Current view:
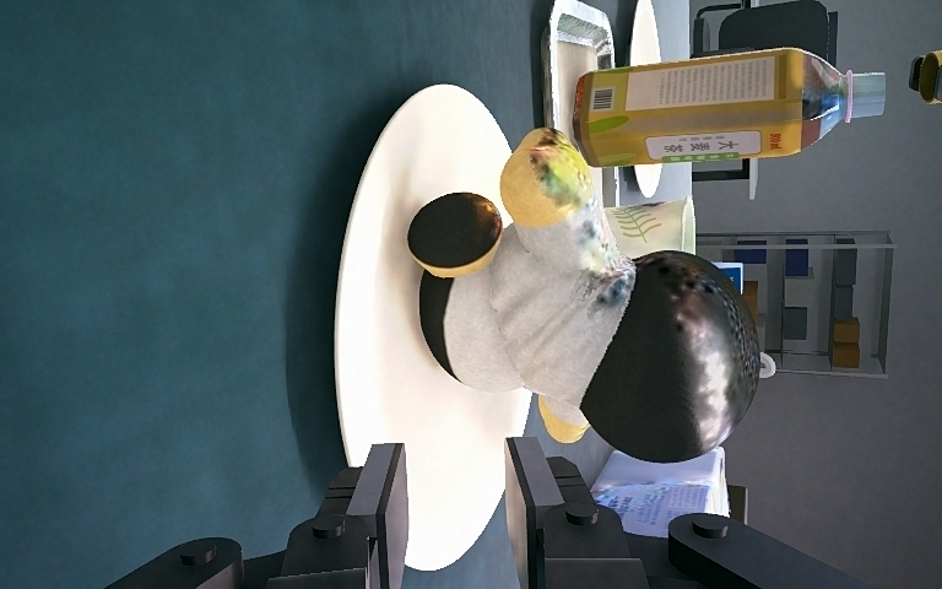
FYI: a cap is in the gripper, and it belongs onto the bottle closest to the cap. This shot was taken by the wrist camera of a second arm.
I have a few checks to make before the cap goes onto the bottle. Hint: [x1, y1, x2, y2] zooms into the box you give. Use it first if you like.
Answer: [812, 20, 942, 150]
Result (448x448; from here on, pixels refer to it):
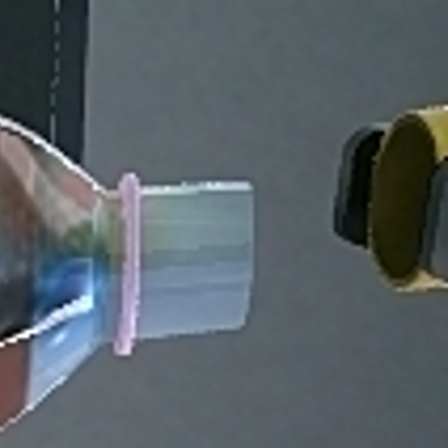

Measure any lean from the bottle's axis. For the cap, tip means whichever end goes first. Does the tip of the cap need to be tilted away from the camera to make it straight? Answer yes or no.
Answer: yes

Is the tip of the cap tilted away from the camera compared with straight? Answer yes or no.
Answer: no

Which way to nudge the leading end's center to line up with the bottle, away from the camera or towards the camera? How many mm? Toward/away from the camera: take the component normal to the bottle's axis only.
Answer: Can't tell exactly from this view: probably between 4.0 mm towards and 22.0 mm away. A closer look or another angle would help.

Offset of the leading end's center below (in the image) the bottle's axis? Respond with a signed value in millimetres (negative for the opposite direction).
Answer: -7.2

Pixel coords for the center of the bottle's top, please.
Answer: (244, 254)

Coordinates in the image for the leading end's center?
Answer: (403, 201)

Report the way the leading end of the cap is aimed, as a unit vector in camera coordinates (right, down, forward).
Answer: [-0.98, 0.05, 0.19]

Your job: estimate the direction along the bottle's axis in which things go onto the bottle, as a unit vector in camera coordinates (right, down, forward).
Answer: [-0.92, -0.02, 0.39]

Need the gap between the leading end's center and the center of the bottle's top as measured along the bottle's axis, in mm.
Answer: 25.1 mm

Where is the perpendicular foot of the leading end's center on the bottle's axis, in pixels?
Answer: (398, 241)

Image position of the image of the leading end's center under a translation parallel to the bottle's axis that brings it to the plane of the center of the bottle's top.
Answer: (248, 215)

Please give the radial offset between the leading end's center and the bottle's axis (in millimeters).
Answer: 7.7 mm
